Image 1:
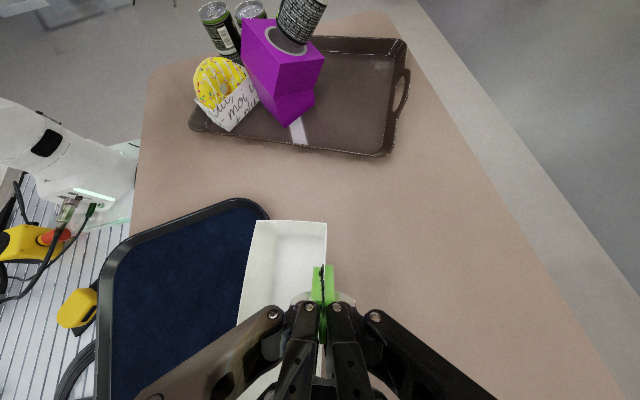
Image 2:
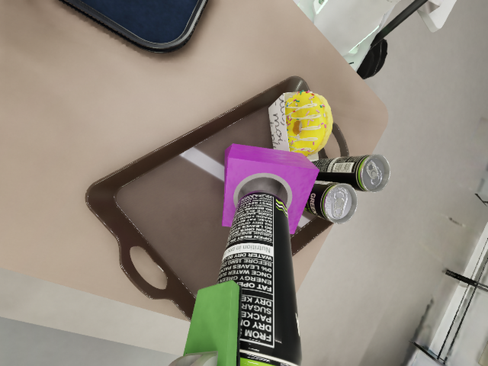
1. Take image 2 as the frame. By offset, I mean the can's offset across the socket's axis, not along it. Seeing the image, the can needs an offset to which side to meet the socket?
The right

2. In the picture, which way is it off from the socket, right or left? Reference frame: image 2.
left

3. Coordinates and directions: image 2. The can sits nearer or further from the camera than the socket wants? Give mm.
Further, 3.1 mm.

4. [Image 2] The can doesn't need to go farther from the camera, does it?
No, it doesn't.

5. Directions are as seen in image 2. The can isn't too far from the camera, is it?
Yes, it is.

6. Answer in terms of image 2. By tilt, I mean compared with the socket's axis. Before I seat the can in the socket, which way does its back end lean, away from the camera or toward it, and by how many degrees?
Away from the camera, by 7 degrees.

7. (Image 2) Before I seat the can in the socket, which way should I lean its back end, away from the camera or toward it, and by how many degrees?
Toward the camera, by 7 degrees.

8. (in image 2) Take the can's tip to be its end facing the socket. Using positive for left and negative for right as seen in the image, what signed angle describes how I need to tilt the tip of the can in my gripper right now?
9°
